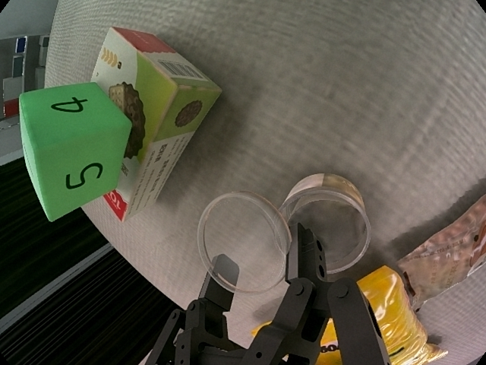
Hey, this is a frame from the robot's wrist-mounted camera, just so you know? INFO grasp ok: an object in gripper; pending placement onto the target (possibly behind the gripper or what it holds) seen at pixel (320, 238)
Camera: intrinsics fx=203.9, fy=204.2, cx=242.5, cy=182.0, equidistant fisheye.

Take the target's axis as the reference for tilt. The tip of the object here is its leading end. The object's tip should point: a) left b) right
a

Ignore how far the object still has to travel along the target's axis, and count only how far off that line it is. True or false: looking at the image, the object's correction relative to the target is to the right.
True

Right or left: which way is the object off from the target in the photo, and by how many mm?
Left, 40.1 mm

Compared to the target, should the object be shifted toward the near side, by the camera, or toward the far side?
Toward the near side, 17.7 mm.

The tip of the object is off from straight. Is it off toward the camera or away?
away

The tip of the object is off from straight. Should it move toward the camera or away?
toward

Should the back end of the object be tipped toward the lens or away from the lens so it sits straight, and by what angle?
Away from the lens, 17.4°
